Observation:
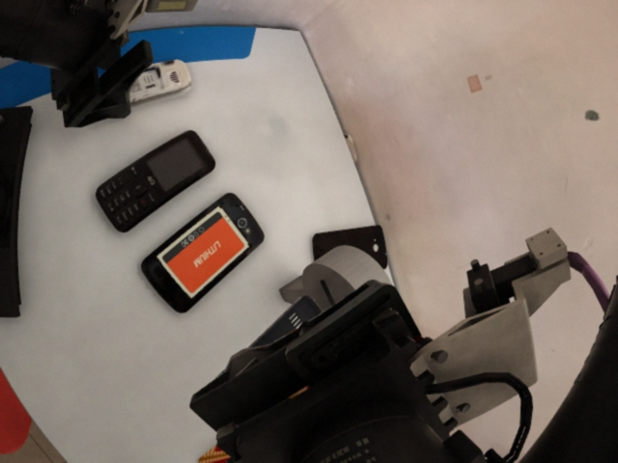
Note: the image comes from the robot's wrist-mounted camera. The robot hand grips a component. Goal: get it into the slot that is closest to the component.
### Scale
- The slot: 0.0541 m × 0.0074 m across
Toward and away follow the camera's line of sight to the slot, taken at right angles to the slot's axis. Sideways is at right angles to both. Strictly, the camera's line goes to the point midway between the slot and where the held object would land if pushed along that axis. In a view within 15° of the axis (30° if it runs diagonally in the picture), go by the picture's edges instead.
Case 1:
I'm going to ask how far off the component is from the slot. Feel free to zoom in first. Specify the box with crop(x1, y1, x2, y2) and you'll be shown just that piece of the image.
crop(270, 250, 380, 360)
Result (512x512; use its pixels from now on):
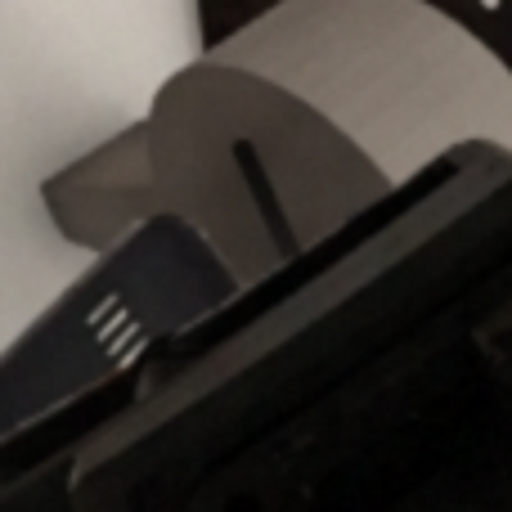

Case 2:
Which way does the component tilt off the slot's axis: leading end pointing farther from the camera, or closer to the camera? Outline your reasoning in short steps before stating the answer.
Leading end at (243, 299)
10 mm back along its center line: (212, 335)
If it were straight, that would be at (204, 330)
The difference has a component of 2.3 px closer to the camera
At about 2.16 px/mm, that's 2.3 / 2.16 = 1.1 mm
Its tail end leans asin(1.1 / 10) = 6° that way, so its leading end points farther from the camera
Final answer: farther

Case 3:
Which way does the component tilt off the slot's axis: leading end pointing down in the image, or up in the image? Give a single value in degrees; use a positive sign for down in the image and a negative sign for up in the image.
-9

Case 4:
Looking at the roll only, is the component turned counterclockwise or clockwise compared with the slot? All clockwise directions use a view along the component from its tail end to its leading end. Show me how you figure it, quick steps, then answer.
Across its leading end, its midline runs from (189, 218) to (294, 374)
Matched to the slot, that would run from (195, 218) to (289, 374)
So it's rolled about 5° counterclockwise
Final answer: counterclockwise

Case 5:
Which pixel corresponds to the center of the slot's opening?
(293, 260)

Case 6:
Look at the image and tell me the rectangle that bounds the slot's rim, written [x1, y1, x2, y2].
[232, 139, 354, 371]

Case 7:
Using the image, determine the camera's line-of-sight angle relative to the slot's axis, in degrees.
62

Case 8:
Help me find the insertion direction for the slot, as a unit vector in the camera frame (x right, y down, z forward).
[0.73, -0.42, 0.53]

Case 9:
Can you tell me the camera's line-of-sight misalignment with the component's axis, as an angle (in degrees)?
59

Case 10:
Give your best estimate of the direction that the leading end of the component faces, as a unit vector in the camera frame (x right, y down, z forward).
[0.59, -0.48, 0.65]

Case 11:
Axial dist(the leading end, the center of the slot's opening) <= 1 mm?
no

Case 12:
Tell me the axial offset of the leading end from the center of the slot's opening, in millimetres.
14.2

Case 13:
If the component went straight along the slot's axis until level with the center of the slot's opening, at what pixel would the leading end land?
(297, 257)

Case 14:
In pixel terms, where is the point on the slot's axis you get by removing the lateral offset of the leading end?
(240, 302)

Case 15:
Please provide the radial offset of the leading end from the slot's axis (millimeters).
1.8
